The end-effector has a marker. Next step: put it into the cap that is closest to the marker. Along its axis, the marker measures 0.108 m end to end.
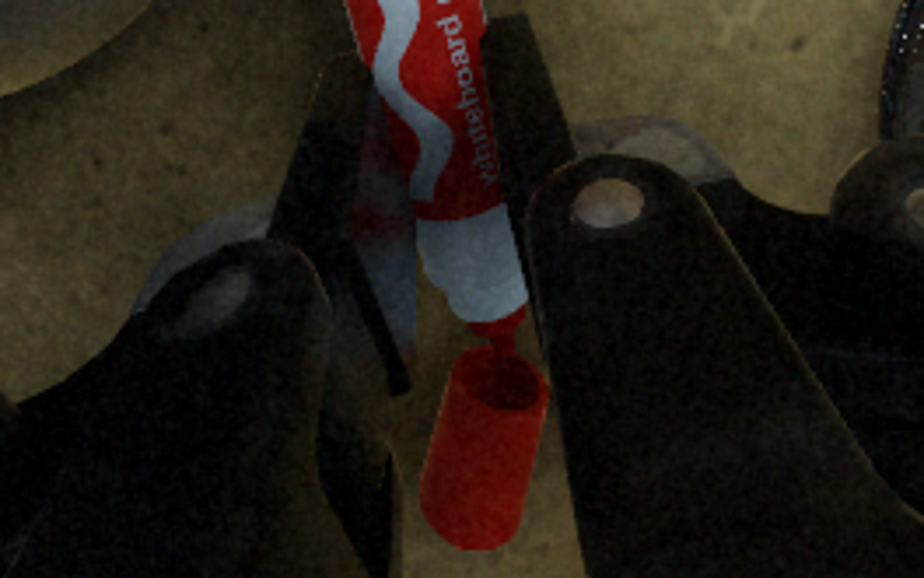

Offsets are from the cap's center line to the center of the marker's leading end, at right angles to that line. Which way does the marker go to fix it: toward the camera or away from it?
Away from the camera, 7.1 mm.
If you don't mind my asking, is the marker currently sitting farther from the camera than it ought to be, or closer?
closer
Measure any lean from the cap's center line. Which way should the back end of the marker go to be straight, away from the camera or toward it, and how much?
Away from the camera, 11 degrees.
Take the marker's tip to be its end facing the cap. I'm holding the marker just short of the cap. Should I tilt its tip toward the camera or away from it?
Toward the camera.
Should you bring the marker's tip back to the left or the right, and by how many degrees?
The left, 24°
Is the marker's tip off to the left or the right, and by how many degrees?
The right, 24°
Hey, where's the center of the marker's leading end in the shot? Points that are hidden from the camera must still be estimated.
(505, 348)
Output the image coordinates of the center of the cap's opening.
(500, 379)
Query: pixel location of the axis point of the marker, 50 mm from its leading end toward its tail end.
(421, 29)
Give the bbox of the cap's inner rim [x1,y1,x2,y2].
[460, 350, 540, 411]
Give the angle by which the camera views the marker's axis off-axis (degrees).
50 degrees
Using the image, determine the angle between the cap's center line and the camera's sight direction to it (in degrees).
54 degrees
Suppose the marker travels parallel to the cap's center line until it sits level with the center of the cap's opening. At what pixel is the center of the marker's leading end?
(490, 408)
